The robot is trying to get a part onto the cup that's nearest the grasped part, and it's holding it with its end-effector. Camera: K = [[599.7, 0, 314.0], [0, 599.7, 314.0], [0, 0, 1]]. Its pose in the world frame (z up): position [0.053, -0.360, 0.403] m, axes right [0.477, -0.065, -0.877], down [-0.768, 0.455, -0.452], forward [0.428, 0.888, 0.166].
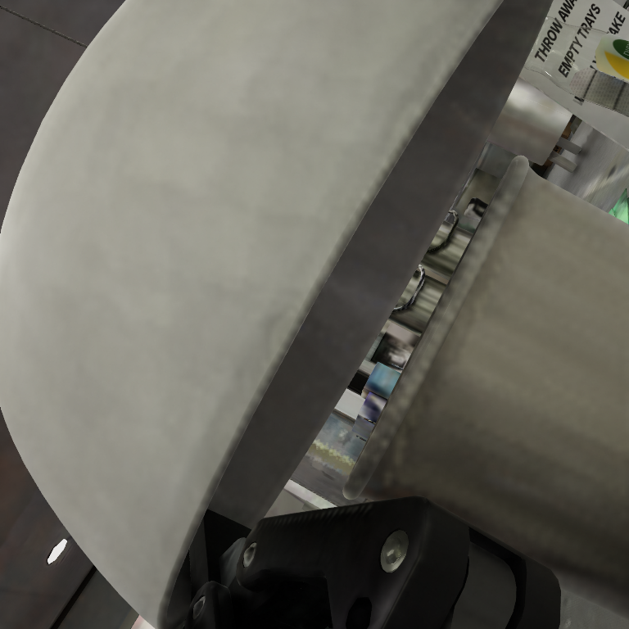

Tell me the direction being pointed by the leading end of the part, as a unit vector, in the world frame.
[-0.04, 0.03, -1.00]
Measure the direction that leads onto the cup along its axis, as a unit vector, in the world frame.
[0.00, 0.00, -1.00]
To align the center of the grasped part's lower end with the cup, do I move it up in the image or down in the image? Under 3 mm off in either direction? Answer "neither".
neither
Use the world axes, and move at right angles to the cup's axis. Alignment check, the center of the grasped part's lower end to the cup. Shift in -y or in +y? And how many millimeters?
+y, 0.4 mm
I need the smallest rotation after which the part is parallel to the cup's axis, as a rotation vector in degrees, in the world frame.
[-2, -3, 0]
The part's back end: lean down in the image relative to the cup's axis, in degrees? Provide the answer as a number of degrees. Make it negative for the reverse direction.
-3.1
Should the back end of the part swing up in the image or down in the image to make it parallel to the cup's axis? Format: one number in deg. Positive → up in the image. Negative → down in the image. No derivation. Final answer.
-3.1
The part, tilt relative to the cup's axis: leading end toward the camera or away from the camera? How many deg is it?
away, 0.4°
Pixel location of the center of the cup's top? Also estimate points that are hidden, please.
(425, 327)
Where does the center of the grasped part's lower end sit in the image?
(377, 304)
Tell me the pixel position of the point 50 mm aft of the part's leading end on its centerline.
(213, 211)
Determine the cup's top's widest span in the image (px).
381 px
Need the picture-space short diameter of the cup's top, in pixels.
7 px
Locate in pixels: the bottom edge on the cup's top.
(343, 487)
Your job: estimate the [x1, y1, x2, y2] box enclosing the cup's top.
[341, 153, 515, 492]
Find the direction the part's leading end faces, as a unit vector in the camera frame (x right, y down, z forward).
[0.85, 0.50, -0.16]
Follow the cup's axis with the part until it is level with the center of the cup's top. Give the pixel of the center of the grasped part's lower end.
(425, 328)
